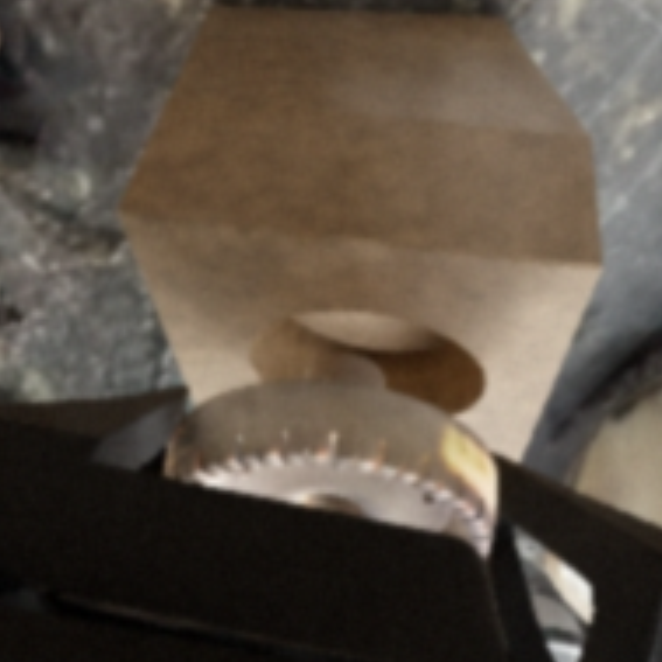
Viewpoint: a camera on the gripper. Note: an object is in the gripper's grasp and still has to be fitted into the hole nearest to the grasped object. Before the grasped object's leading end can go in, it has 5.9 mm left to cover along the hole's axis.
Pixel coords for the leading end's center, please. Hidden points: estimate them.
(344,375)

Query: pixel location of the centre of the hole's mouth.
(366,374)

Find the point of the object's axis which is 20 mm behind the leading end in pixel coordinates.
(335,454)

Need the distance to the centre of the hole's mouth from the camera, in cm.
19.8 cm

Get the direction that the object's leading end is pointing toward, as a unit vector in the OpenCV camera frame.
[0.07, -0.63, 0.77]

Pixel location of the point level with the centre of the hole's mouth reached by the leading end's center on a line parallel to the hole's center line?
(348,352)

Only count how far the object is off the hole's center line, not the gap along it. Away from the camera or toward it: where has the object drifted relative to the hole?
Toward it

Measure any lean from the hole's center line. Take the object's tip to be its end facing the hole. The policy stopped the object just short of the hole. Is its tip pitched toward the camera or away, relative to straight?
Its tip is pitched away from the camera.

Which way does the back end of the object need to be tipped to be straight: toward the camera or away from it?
The back end needs to be tipped away from the camera.

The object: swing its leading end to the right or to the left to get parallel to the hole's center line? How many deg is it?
2.4 degrees right
